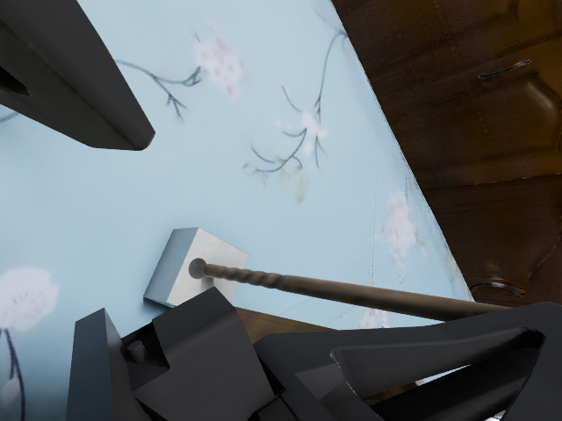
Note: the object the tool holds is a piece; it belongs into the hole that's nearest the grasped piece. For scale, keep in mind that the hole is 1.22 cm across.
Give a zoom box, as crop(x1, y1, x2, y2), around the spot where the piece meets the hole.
crop(160, 220, 260, 320)
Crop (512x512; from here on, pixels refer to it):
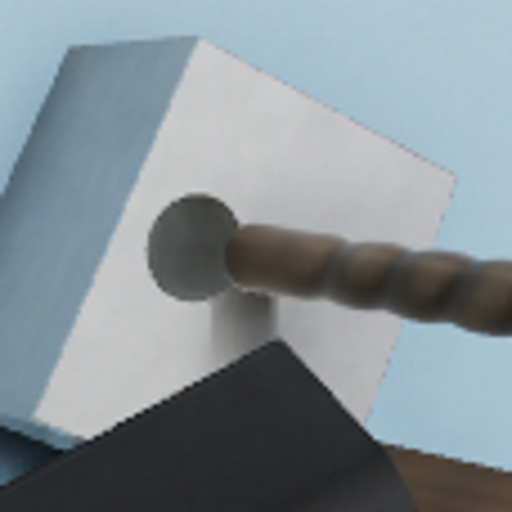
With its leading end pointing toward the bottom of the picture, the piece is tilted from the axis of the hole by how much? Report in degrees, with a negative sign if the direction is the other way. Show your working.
Leading end at (249, 255)
30 mm back along its center line: (402, 281)
If it were straight, that would be at (392, 267)
The difference has a component of 12.3 px toward the bottom of the picture
At about 9.83 px/mm, that's 12.3 / 9.83 = 1.3 mm
Its back end leans asin(1.3 / 30) = 2° that way, so its leading end points toward the top of the picture
=> -2
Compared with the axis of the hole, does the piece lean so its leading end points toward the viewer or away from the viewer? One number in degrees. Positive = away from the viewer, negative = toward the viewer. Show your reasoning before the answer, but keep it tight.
Leading end at (249, 255)
30 mm back along its center line: (402, 281)
If it were straight, that would be at (392, 267)
The difference has a component of 11.6 px away from the viewer
At about 8.15 px/mm, that's 11.6 / 8.15 = 1.4 mm
Its back end leans asin(1.4 / 30) = 3° that way, so its leading end points toward the viewer
=> -3
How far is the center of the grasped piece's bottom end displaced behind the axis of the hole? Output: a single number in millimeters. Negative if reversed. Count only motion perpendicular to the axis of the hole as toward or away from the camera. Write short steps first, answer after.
Leading end at (249, 255), hole at (195, 248)
Gap along the axis ≈ 1.5 mm
Pushed straight in, it lands at (243, 255)
Its miss has a component of 47.8 px away from the viewer
Scale that way ≈ 7.84 px/mm
Offset = 47.8 / 7.84 = 6.1 mm
=> 6.1
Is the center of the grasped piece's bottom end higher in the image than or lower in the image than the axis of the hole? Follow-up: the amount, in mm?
0.3 mm lower
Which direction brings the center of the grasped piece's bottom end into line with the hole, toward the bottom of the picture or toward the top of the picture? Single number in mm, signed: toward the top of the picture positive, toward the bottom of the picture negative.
0.3
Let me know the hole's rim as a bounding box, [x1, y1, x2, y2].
[145, 193, 244, 303]
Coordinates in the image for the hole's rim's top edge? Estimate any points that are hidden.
(202, 193)
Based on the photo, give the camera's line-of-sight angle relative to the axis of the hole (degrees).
28
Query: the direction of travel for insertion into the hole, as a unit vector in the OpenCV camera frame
[-0.63, 0.08, 0.77]
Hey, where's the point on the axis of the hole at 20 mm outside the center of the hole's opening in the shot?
(284, 255)
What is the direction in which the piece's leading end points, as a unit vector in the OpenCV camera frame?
[-0.66, 0.03, 0.75]
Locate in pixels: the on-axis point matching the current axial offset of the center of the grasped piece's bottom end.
(202, 248)
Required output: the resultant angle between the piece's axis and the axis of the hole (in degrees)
4
